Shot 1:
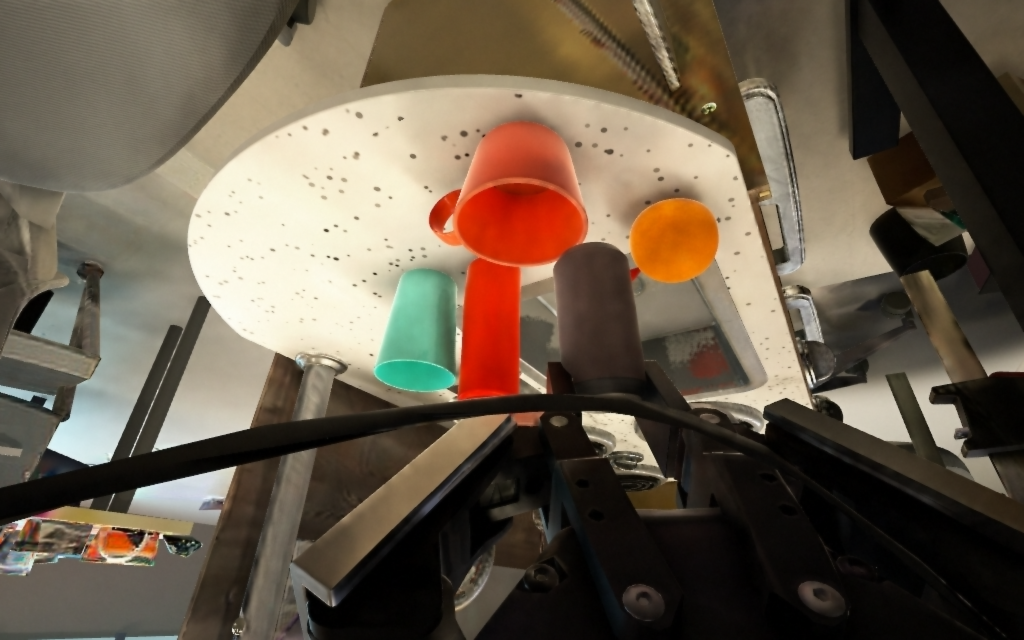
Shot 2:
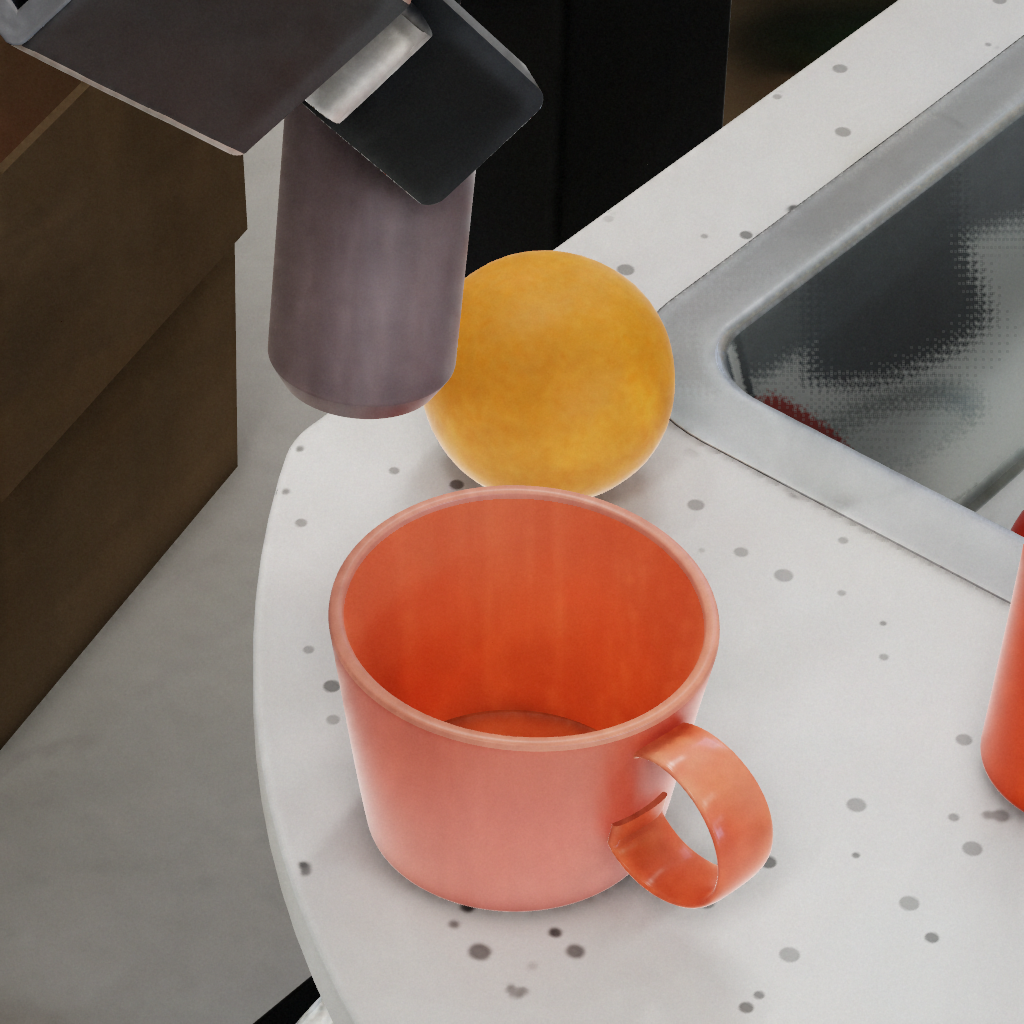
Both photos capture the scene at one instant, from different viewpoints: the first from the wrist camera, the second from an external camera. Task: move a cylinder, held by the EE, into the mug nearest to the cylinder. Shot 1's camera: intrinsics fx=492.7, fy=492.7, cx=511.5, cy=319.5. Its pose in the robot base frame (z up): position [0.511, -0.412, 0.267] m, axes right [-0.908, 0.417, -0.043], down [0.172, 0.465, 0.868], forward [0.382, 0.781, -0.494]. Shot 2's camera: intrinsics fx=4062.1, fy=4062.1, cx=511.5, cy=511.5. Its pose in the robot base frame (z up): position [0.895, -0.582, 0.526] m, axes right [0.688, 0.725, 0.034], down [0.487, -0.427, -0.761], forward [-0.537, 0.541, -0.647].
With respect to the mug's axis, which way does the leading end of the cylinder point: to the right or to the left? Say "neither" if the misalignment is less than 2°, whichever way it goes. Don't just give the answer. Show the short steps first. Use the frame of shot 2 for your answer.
Leading end at (359, 376)
30 mm back along its center line: (375, 199)
If it were straight, that would be at (361, 210)
The difference has a component of 13.0 px to the right
At about 7.06 px/mm, that's 13.0 / 7.06 = 1.8 mm
Its rear end leans asin(1.8 / 30) = 3° that way, so its leading end points to the left
So: Left

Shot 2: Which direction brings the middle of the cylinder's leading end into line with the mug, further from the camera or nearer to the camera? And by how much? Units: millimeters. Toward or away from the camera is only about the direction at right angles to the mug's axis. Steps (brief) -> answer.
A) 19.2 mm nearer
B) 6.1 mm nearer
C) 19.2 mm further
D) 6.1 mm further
Shot 2: leading end at (359, 376), mug at (525, 612)
Shot 1: leading end at (589, 258), mug at (520, 228)
Let g be the gap along the axis, d the offset away from shot 2's camera, and s the offset to the right in shot 2
s ≈ -25.3 mm
In shot 2 it looks 33.3 mm out along the axis: 0.75 g + 0.67 d + 0.02 s = 33.3
In shot 1 it looks 26.1 mm across the axis (right is positive): 0.95 d - 0.31 s = 26.1
Solving: g = 27.9 mm, d = 19.2 mm
So: A

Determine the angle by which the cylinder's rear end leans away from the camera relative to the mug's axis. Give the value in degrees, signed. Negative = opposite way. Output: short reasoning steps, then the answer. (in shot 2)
Leading end at (359, 376)
30 mm back along its center line: (375, 199)
If it were straight, that would be at (361, 210)
The difference has a component of 13.4 px further from the camera
At about 4.17 px/mm, that's 13.4 / 4.17 = 3.2 mm
Its rear end leans asin(3.2 / 30) = 6° that way, so its leading end points nearer to the camera
So: 6
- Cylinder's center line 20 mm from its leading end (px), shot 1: (595, 307)
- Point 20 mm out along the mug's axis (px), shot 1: (518, 266)
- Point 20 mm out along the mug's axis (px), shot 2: (530, 509)
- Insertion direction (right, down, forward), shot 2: [-0.03, 0.76, 0.65]
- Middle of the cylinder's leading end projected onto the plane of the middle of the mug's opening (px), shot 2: (358, 523)
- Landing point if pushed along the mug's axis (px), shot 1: (586, 201)

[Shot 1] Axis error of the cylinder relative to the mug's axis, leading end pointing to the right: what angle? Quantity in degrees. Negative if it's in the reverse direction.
-4

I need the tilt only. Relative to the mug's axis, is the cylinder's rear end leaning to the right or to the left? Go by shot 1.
Right
